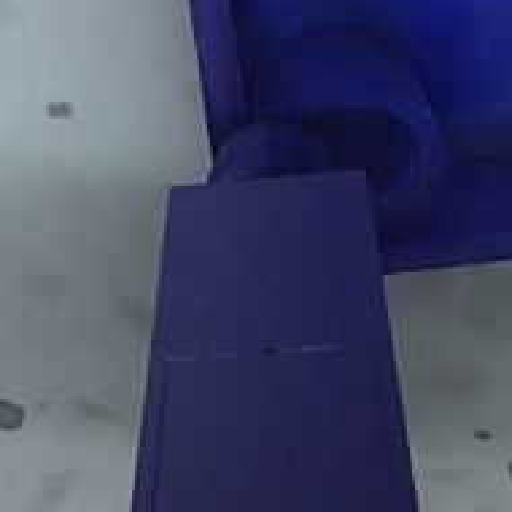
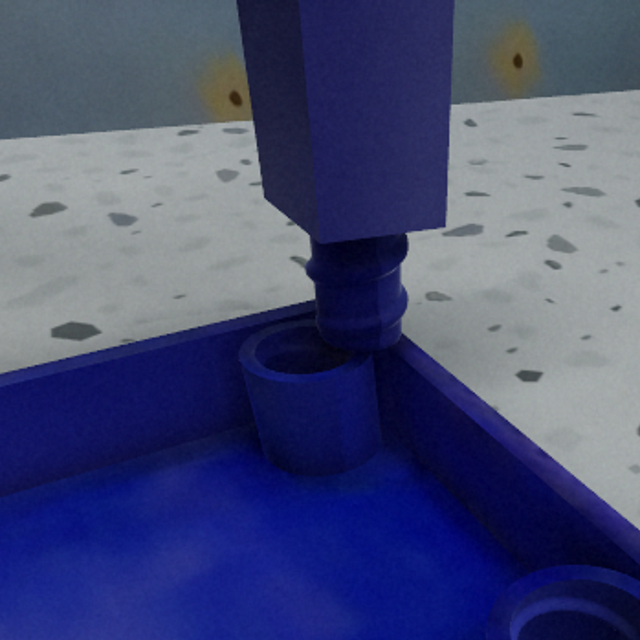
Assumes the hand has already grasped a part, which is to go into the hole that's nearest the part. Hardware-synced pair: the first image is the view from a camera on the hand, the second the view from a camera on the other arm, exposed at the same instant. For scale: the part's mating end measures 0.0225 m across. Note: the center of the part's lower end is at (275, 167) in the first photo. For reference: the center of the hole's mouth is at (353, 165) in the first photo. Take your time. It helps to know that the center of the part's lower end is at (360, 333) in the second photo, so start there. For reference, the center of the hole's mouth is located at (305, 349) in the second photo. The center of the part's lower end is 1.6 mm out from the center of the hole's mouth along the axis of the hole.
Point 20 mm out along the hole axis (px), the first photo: (370, 234)
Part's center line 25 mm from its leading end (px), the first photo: (277, 256)
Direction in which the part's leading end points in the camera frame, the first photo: [0.03, -0.40, 0.92]
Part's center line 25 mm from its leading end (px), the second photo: (353, 215)
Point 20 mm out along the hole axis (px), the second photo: (289, 258)
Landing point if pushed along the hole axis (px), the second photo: (361, 340)
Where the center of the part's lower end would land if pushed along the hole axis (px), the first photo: (274, 162)
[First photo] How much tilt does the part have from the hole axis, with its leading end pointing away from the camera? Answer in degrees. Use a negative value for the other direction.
+1
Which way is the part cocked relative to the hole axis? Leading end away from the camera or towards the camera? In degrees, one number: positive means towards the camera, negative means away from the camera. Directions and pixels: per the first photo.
-1
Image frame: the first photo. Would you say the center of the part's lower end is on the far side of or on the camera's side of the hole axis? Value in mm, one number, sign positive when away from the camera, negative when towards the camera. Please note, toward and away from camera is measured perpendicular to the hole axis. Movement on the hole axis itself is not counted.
-3.7
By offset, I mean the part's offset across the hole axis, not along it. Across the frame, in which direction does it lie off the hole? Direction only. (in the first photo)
left
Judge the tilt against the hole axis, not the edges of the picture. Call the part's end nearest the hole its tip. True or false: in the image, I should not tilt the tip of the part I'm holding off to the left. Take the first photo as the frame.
False
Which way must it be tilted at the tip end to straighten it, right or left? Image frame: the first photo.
left
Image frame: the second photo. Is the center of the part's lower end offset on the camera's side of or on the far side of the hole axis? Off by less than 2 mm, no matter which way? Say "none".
Far side
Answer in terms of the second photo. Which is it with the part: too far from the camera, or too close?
Too far from the camera, 2.5 mm.
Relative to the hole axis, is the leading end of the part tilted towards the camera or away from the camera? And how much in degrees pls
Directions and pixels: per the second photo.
1 degree towards
